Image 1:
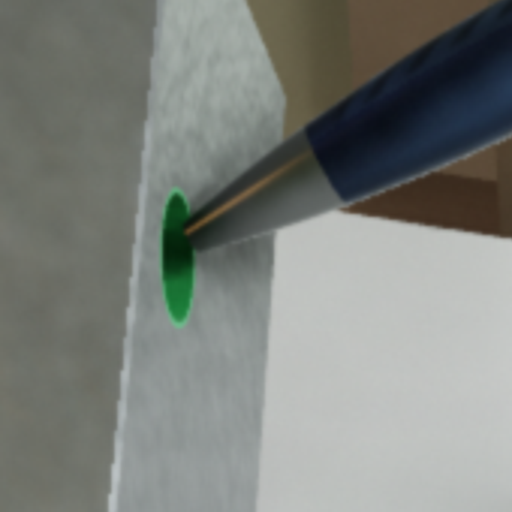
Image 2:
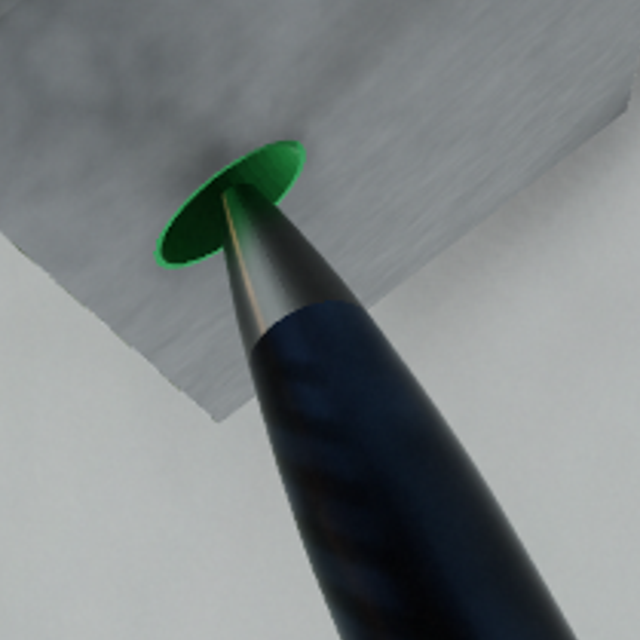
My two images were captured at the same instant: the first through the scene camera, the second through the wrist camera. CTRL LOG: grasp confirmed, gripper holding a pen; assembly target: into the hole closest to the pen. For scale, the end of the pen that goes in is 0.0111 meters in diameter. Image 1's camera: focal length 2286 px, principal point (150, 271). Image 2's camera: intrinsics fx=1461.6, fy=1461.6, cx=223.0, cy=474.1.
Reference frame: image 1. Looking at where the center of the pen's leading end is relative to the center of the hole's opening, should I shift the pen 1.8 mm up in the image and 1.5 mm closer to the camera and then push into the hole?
No. That move goes the wrong way. Swing the pen's tail end 26° down in the image, pivoting on its leading end. Move the pen 1.8 mm down in the image and 1.5 mm closer to the camera. Then slide it straight in.
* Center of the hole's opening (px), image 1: (178, 257)
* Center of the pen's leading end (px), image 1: (191, 238)
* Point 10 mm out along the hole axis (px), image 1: (284, 255)
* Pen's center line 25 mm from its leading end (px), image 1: (429, 109)
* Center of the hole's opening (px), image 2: (230, 206)
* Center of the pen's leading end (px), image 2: (239, 201)
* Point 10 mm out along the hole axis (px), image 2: (315, 315)
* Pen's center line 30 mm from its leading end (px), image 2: (406, 544)
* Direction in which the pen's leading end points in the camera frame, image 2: [-0.31, -0.76, 0.58]
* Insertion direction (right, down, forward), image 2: [-0.58, -0.78, 0.21]
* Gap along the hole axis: 0.9 mm
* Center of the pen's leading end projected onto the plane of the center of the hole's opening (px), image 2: (231, 191)
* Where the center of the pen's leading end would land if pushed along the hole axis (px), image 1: (181, 238)
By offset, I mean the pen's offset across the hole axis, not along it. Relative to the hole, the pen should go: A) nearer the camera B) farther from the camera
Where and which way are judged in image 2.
B
